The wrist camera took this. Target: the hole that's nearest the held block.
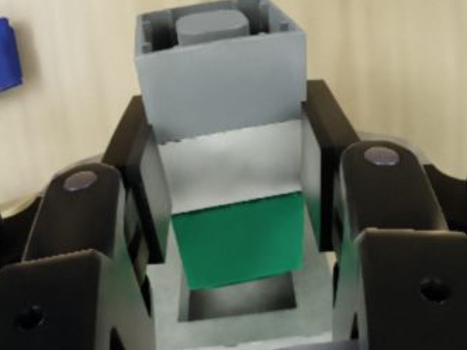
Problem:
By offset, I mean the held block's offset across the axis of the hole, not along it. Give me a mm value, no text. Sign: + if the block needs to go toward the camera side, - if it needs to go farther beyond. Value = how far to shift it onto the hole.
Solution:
1.4

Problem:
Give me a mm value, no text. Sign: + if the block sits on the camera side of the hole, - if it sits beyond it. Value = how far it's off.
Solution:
-1.4

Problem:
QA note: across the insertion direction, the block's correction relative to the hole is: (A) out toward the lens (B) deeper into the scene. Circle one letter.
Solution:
A

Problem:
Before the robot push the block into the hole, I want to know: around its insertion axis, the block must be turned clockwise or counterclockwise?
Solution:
Clockwise

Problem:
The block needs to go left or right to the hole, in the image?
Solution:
Left

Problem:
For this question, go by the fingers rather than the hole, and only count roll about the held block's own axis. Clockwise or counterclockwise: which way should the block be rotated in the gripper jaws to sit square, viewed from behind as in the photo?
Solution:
Clockwise

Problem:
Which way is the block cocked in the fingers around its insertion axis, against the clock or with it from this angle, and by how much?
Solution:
Against the clock, 9°

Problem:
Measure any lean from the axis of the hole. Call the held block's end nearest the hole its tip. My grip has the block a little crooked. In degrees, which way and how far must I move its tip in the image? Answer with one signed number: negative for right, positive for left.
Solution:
-5°

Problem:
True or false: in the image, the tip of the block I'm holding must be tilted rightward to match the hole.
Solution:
True
